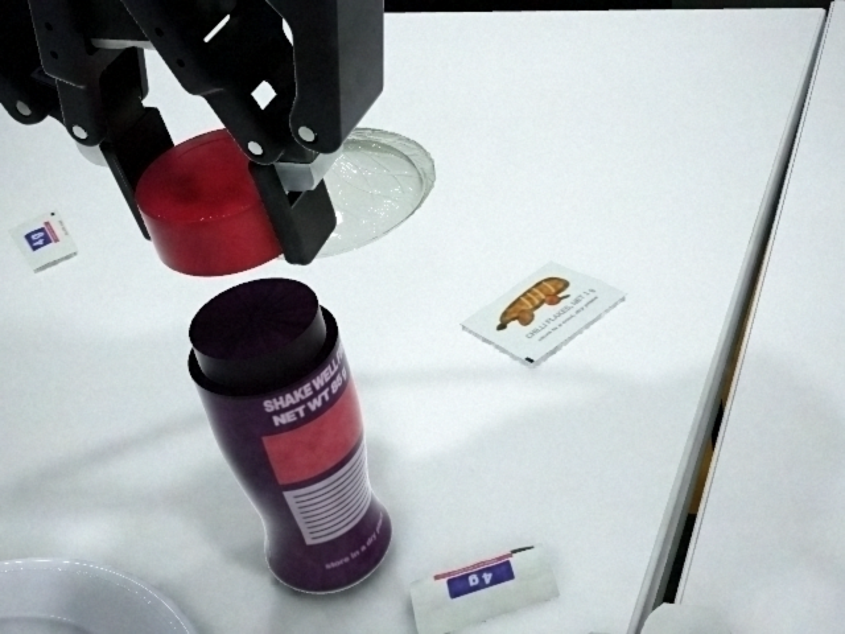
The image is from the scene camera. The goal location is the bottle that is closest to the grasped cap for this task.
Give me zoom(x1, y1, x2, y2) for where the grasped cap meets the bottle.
zoom(80, 130, 400, 450)
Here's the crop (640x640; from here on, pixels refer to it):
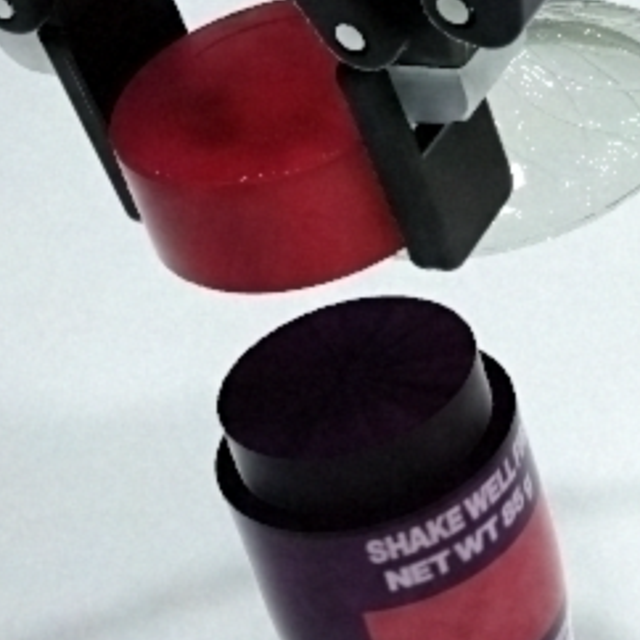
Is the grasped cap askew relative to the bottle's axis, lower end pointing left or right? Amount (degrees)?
Right, 1°
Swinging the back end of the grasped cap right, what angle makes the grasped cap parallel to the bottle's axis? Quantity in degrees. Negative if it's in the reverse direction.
1
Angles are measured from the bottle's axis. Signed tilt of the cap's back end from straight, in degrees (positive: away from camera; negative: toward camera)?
-3°
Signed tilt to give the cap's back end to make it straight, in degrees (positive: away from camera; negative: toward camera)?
+3°
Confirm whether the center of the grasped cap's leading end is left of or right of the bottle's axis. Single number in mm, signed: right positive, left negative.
3.9
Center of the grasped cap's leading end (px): (311, 191)
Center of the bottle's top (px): (346, 374)
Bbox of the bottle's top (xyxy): [219, 295, 474, 460]
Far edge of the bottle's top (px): (323, 305)
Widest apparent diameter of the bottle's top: 266 px
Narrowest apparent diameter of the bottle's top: 148 px
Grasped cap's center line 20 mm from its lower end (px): (271, 81)
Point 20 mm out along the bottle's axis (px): (311, 271)
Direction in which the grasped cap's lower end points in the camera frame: [0.19, 0.75, 0.63]
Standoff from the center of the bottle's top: 32.7 mm
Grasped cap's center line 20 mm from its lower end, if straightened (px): (273, 77)
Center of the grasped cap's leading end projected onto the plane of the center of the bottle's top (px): (368, 361)
